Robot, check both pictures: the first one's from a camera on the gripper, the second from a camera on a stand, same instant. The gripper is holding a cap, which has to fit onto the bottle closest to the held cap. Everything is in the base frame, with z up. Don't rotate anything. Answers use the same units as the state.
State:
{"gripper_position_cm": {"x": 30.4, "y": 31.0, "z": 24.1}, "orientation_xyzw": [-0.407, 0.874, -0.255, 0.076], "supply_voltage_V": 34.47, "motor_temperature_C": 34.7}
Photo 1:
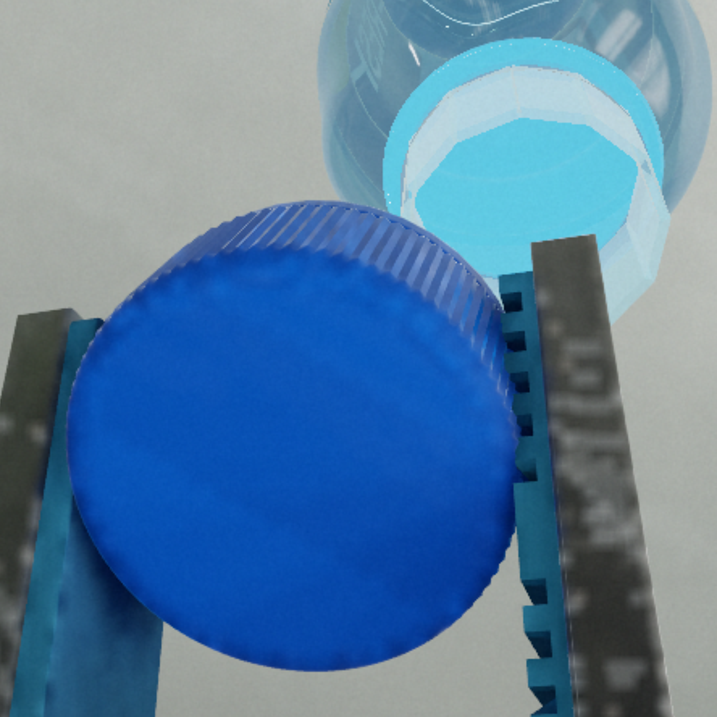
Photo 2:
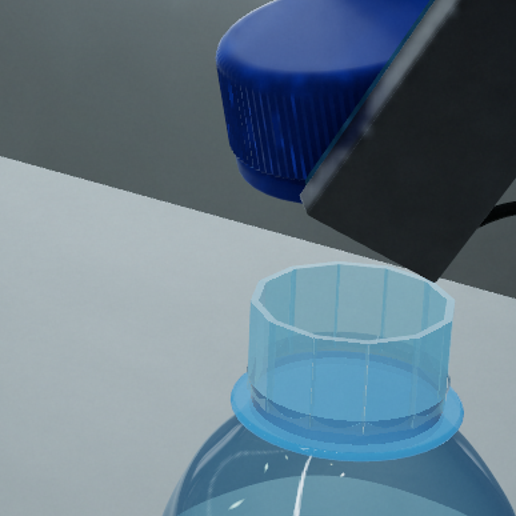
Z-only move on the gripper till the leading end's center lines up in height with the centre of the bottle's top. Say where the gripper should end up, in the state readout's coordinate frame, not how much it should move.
{"x": 30.4, "y": 31.0, "z": 20.5}
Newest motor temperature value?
34.7 C
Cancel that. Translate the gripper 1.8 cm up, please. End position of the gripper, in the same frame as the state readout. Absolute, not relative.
{"x": 30.4, "y": 31.0, "z": 25.9}
